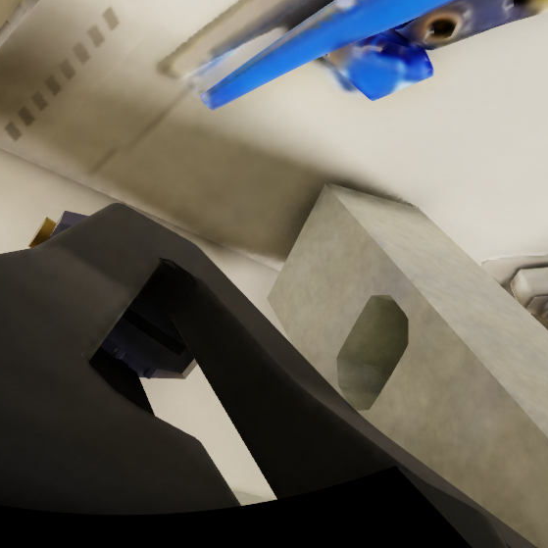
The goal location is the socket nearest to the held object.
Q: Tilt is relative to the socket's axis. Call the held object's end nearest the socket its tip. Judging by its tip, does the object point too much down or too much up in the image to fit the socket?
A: down
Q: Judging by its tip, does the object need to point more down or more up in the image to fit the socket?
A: up
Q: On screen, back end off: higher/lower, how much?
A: Higher, 21°
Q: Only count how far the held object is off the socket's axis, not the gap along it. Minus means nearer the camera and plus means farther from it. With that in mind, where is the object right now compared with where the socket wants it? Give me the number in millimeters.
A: -10.4 mm
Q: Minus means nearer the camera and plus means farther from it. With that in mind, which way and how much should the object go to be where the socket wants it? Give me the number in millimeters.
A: +10.4 mm
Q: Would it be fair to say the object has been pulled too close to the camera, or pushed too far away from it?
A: pulled
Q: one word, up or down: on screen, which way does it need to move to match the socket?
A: up
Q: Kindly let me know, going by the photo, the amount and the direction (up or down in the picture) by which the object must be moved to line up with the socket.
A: Up, 4.2 mm
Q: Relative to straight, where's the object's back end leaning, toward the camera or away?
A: It's leaning away from the camera.
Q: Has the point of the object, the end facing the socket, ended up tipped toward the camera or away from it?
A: Toward the camera
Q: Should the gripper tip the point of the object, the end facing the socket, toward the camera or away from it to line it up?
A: Away from it
